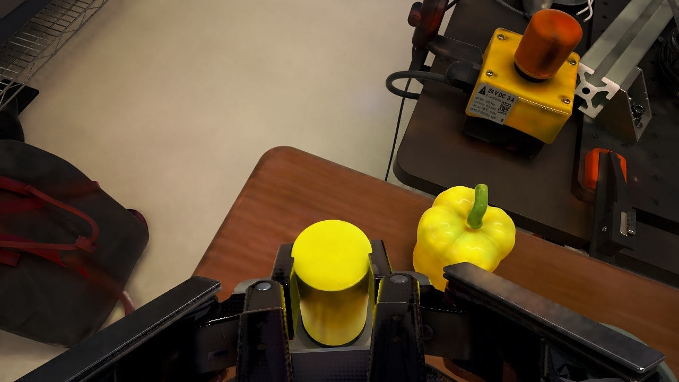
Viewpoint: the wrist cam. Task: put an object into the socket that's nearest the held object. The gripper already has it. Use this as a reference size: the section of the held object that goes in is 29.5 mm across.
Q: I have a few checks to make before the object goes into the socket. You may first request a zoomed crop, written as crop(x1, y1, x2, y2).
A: crop(240, 190, 410, 360)
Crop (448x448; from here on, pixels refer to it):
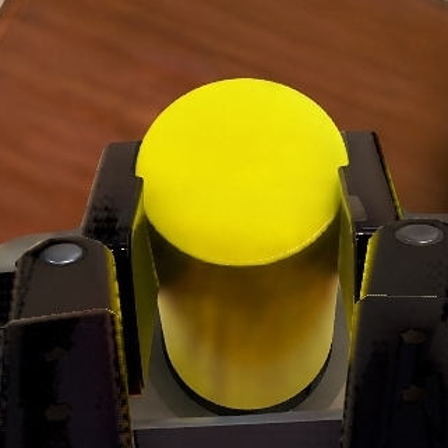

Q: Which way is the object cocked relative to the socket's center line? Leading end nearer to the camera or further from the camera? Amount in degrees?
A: Nearer, 1°

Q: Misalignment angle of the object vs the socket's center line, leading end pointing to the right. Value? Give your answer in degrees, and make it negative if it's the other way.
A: 8

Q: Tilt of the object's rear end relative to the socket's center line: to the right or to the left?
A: Left
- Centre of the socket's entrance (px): (247, 332)
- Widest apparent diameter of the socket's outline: 173 px
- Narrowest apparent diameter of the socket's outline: 167 px
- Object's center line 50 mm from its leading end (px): (242, 193)
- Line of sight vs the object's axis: 22°
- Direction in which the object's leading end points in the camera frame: [0.01, 0.59, 0.81]
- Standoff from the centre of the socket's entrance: 4 mm
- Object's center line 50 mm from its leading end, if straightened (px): (286, 216)
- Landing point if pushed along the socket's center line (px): (246, 332)
